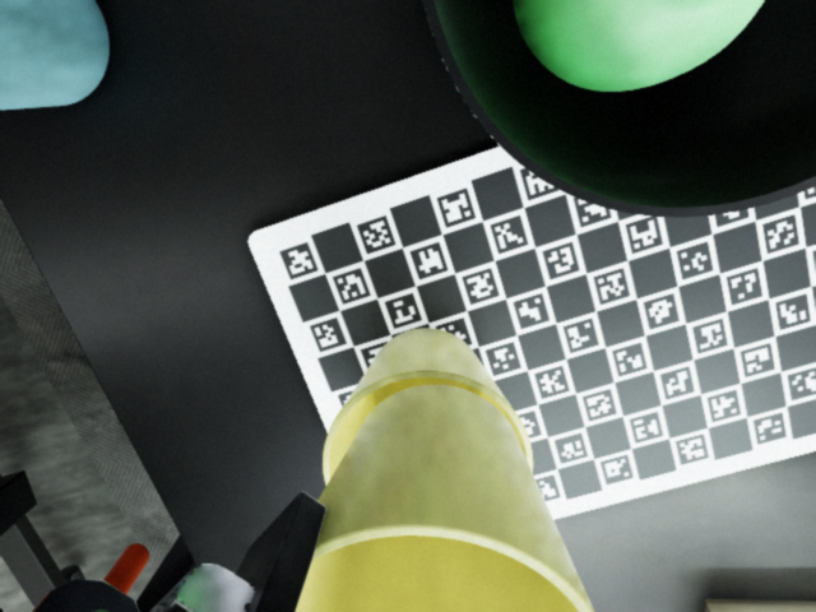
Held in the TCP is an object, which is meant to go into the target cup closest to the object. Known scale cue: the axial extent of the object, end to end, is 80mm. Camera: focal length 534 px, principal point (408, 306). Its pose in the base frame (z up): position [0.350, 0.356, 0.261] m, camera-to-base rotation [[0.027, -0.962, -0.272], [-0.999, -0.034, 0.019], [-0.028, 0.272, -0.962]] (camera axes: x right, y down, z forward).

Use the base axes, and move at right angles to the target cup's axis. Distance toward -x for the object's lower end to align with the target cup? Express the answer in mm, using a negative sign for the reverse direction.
+9
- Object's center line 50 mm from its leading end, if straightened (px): (441, 556)
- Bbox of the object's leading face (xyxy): [357, 382, 518, 520]
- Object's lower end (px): (436, 455)
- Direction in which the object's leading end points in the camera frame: [0.08, -0.32, 0.94]
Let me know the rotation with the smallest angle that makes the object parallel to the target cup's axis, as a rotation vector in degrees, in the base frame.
[3, 3, 0]
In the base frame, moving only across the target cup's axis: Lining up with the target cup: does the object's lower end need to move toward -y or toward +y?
+y
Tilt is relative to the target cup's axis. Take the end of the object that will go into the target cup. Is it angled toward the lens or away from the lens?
Toward the lens
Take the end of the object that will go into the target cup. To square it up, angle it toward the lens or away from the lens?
Away from the lens
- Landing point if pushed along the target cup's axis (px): (436, 448)
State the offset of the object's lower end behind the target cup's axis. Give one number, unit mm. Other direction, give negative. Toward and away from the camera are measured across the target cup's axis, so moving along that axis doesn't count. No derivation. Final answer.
-9
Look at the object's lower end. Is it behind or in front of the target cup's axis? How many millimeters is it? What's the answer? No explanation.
In front, 9 mm
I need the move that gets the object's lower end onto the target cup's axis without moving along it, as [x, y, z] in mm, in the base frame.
[-8.8, 3.1, 0.0]
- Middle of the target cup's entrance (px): (427, 468)
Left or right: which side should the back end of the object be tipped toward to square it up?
Right
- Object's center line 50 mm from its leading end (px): (430, 564)
